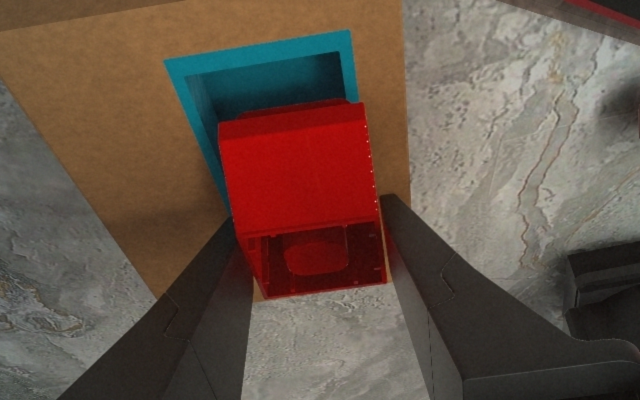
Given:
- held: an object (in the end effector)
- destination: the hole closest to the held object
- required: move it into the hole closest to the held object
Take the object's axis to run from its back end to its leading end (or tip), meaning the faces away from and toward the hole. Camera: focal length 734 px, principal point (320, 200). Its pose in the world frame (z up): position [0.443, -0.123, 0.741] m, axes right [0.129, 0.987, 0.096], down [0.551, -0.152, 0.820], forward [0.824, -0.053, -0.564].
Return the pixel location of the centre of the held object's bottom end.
(310, 179)

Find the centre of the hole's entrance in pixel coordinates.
(286, 157)

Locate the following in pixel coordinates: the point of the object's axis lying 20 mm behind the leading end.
(315, 247)

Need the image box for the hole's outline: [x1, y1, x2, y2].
[183, 50, 364, 235]

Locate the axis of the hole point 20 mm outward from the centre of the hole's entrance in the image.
(292, 225)

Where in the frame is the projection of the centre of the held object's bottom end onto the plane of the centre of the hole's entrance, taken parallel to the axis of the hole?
(309, 175)

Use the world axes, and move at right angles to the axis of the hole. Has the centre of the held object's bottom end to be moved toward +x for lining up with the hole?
no

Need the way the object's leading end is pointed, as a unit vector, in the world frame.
[0.00, 0.02, -1.00]

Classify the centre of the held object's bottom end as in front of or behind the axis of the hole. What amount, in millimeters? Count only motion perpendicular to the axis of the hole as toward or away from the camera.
behind, 8.4 mm

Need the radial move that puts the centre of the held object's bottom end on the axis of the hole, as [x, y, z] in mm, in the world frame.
[-8.8, -4.4, 0.0]

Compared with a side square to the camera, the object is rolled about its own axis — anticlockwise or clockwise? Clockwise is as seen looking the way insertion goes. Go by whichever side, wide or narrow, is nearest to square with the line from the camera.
anticlockwise

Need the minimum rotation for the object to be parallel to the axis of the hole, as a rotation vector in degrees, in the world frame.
[-1, 0, 0]

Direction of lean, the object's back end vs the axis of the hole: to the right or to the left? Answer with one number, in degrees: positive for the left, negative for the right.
1
